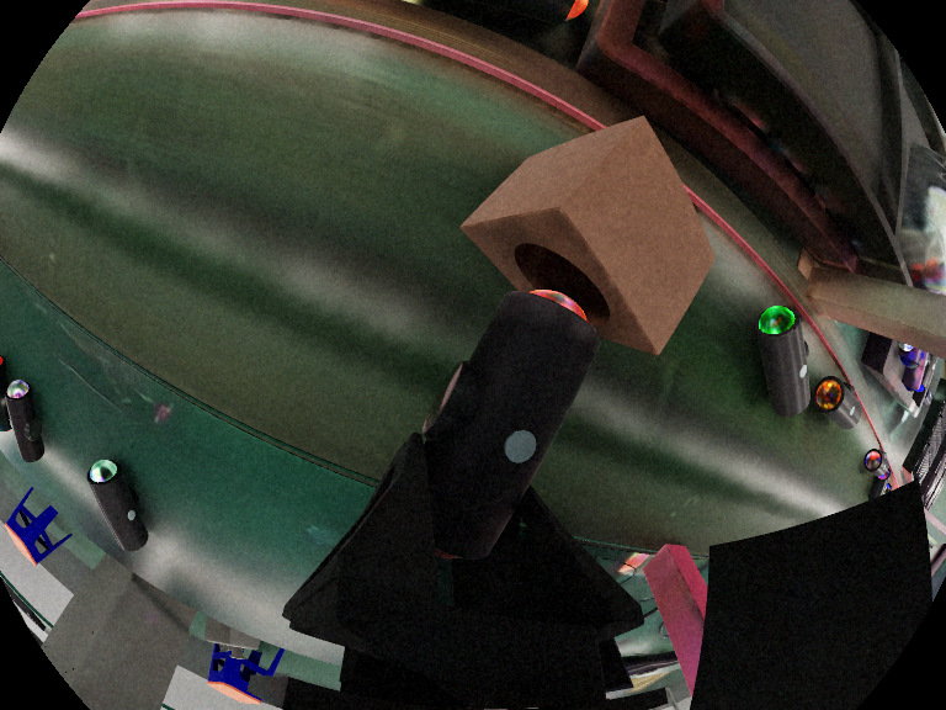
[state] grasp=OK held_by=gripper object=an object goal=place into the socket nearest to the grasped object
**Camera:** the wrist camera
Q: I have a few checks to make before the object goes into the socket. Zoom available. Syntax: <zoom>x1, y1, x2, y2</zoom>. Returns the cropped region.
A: <zoom>230, 100, 680, 550</zoom>
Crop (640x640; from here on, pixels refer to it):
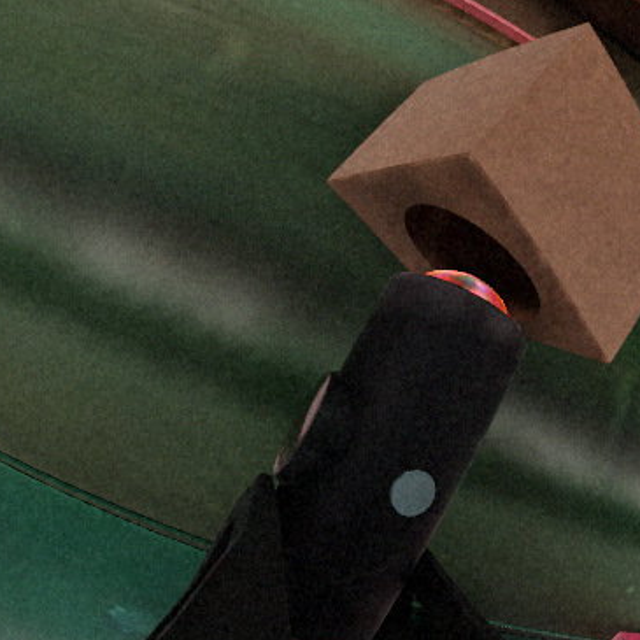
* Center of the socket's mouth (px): (470, 265)
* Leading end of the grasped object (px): (473, 282)
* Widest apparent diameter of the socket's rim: 169 px
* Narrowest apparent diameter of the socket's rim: 62 px
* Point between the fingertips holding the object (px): (332, 520)
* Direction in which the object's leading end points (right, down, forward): [0.47, -0.88, 0.10]
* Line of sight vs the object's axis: 69 degrees
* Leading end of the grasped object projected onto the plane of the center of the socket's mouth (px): (477, 276)
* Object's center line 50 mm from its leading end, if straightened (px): (364, 416)
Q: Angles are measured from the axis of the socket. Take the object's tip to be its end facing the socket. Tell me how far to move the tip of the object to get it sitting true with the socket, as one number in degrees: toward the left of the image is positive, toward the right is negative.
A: -12°
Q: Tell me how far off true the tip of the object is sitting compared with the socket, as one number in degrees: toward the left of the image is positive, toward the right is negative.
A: 12°
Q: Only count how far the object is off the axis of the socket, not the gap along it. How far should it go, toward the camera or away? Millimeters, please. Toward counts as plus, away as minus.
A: +3.2 mm
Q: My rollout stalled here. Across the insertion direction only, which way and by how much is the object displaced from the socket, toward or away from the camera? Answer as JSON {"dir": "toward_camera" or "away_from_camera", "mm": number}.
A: {"dir": "away_from_camera", "mm": 3.2}
